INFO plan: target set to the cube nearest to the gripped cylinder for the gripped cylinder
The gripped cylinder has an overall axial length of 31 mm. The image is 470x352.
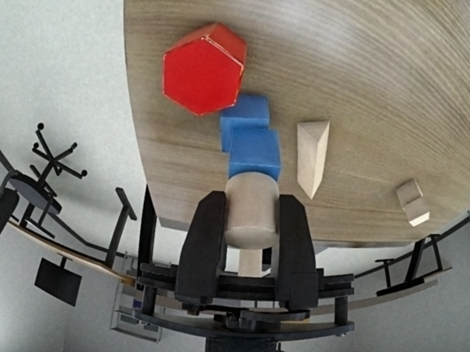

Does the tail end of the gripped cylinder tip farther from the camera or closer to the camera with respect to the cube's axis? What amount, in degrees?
closer, 2 deg
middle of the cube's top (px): (252, 181)
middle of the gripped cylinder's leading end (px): (252, 188)
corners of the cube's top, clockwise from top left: (228, 162), (282, 166), (272, 197), (228, 193)
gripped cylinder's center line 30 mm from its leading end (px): (250, 239)
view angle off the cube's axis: 54 deg
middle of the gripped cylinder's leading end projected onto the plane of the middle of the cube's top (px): (252, 183)
